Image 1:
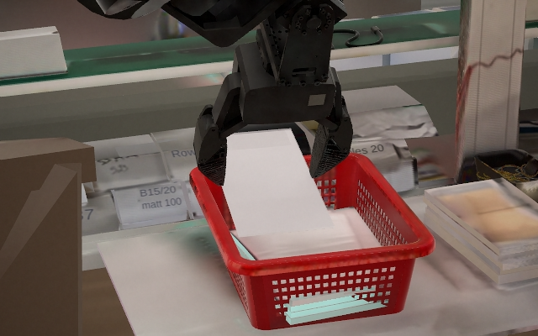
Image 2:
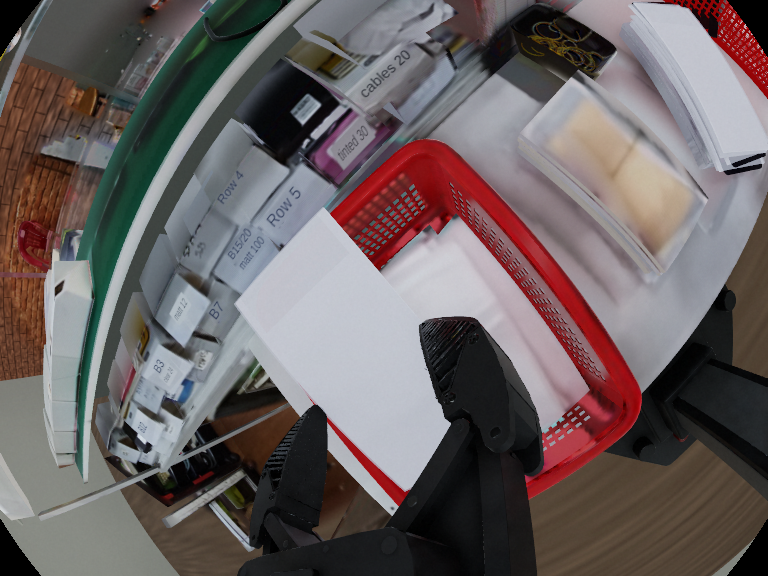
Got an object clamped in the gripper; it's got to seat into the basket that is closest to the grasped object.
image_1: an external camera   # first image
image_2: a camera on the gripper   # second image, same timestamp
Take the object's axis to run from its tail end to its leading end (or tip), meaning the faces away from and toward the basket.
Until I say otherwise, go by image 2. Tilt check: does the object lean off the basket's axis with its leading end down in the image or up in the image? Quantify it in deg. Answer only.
Up, 8°

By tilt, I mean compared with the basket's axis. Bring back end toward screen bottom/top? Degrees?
Toward screen top, 8°

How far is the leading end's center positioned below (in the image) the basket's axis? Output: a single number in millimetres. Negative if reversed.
3.4

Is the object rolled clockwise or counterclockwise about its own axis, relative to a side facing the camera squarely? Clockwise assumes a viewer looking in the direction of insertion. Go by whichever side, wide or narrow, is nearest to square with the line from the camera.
Clockwise

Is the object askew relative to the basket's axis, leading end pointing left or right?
Left

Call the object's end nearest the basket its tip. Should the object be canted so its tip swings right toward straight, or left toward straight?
Right
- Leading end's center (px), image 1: x=266, y=180
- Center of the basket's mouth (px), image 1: x=305, y=203
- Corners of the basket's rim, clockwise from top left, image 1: x=200, y=170, x=355, y=154, x=426, y=240, x=244, y=262
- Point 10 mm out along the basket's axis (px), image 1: x=305, y=193
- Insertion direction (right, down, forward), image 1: [0.02, 0.93, 0.37]
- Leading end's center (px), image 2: x=368, y=371
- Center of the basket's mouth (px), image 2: x=439, y=362
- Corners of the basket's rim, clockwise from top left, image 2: x=263, y=304, x=425, y=146, x=635, y=410, x=437, y=530
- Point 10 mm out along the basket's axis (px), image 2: x=436, y=366
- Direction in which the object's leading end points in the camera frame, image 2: [0.19, -0.15, 0.97]
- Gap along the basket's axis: 18.8 mm
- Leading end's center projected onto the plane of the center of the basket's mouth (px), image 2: x=378, y=363
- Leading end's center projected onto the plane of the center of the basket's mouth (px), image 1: x=266, y=198
